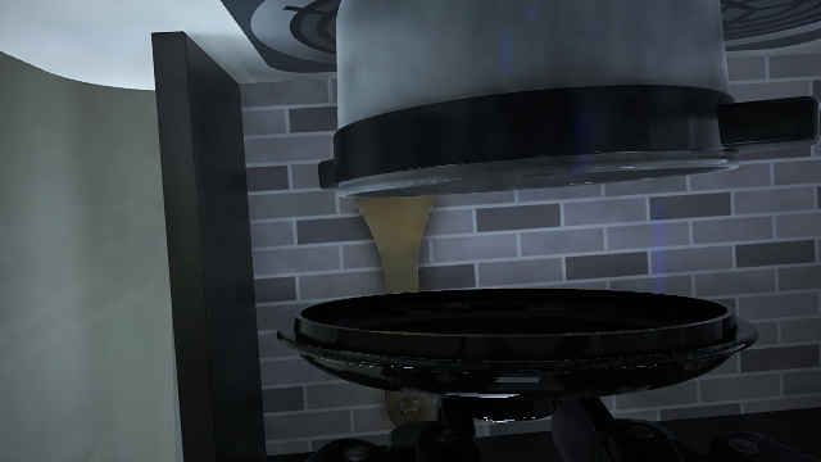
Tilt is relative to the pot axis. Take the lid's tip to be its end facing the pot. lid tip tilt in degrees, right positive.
2
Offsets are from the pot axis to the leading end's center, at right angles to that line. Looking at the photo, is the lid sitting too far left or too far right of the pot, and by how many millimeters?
Too far left, 8.9 mm
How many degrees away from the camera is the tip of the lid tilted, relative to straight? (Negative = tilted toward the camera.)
4°
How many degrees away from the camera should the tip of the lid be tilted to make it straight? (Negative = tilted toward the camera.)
-4°
